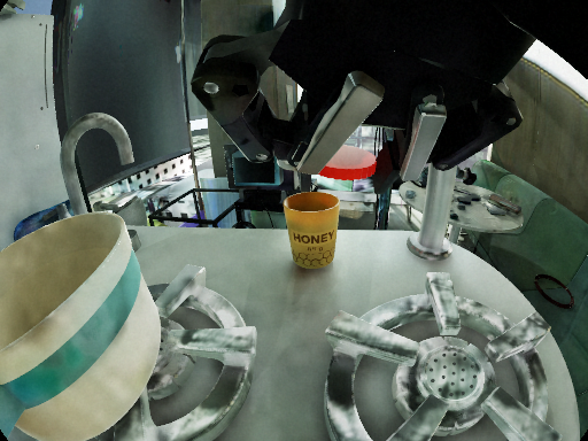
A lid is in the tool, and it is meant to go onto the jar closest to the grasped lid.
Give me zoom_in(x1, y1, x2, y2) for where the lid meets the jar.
zoom_in(240, 70, 460, 290)
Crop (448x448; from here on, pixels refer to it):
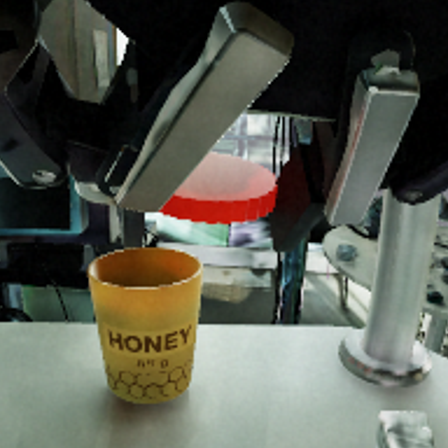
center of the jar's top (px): x=145, y=265
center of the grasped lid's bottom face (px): x=205, y=193
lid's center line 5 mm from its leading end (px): x=206, y=180
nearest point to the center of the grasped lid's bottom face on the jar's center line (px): x=142, y=189
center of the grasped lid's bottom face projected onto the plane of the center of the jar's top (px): x=204, y=272
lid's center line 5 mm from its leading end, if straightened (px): x=205, y=179
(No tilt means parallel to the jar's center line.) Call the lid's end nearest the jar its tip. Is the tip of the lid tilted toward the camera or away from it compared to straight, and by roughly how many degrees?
Away from the camera, 9.7°
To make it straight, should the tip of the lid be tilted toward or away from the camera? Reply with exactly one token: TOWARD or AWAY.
TOWARD
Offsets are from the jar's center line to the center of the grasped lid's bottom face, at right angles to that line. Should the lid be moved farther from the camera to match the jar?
Yes
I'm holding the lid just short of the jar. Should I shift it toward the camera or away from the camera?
I should shift it away from the camera.
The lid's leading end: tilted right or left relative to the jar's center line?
left
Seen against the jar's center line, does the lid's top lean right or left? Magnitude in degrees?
3.6 degrees right
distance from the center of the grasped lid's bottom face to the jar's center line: 24 mm
